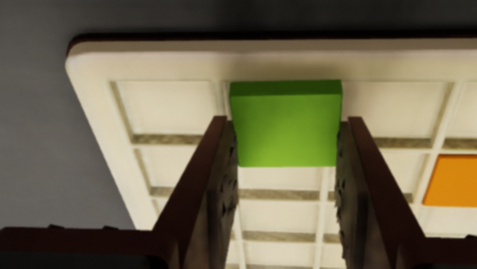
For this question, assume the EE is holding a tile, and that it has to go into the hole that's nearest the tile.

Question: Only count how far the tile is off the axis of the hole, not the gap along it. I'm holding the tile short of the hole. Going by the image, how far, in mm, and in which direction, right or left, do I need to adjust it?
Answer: 2.7 mm, left

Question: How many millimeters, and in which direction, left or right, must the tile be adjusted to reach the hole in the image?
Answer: 2.7 mm, left

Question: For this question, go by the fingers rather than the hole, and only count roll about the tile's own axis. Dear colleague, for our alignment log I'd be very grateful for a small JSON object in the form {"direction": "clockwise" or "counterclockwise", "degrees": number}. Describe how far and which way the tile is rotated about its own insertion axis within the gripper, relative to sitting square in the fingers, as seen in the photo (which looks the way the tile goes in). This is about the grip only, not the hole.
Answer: {"direction": "counterclockwise", "degrees": 2}

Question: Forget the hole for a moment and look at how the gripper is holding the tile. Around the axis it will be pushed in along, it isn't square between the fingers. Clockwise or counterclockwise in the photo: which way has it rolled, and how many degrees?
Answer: counterclockwise, 2 degrees

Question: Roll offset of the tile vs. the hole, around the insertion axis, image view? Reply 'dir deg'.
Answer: ccw 2

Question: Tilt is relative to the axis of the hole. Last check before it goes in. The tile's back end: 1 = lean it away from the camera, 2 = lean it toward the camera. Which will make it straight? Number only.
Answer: 1

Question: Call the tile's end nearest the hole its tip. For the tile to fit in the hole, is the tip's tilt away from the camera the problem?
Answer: Yes

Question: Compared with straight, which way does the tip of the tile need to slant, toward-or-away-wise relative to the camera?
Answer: Toward the camera

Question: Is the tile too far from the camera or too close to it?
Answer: Too close to the camera, by 4.6 mm.

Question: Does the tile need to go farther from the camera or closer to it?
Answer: Farther from the camera, by 4.6 mm.

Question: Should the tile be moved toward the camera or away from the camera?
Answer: away from the camera
